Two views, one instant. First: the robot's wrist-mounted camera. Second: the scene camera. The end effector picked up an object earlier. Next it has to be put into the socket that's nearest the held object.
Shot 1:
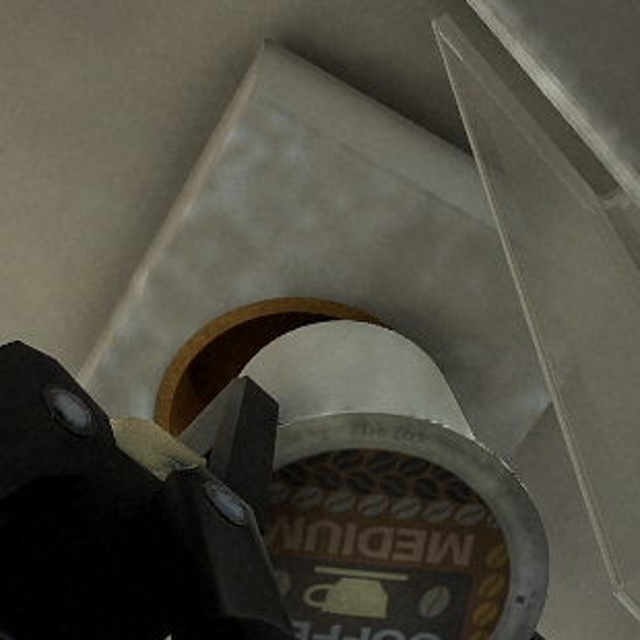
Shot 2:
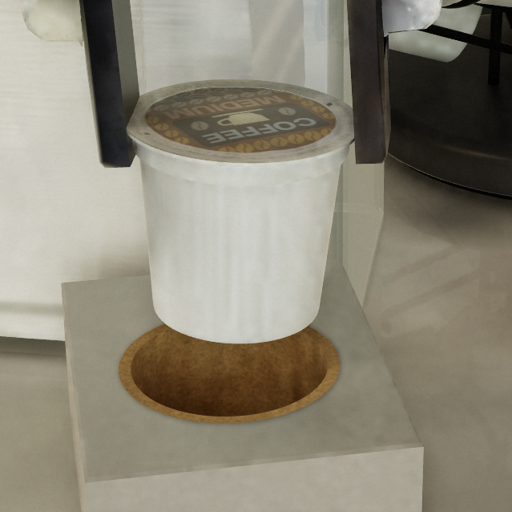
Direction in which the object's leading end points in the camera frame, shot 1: [-0.10, -0.41, 0.91]
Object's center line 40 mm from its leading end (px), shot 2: [241, 138]
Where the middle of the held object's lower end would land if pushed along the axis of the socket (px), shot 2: [237, 343]
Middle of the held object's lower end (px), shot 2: [236, 307]
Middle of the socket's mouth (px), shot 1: [298, 429]
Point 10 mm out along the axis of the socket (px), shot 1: [296, 459]
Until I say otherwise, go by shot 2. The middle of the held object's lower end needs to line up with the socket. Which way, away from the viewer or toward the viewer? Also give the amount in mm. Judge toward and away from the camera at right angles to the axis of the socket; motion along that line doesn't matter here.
Toward, 9 mm
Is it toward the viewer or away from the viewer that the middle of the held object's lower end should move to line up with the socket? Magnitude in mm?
Toward, 9 mm
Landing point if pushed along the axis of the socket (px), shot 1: [340, 397]
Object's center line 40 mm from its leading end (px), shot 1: [355, 564]
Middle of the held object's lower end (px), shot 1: [340, 422]
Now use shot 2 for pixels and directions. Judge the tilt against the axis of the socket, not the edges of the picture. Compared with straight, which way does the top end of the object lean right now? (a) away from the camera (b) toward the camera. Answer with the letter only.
a
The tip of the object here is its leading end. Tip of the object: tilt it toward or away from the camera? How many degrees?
Away, 2°
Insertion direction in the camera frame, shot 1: [-0.04, -0.41, 0.91]
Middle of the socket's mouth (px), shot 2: [229, 364]
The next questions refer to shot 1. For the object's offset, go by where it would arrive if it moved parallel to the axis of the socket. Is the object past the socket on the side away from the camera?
No
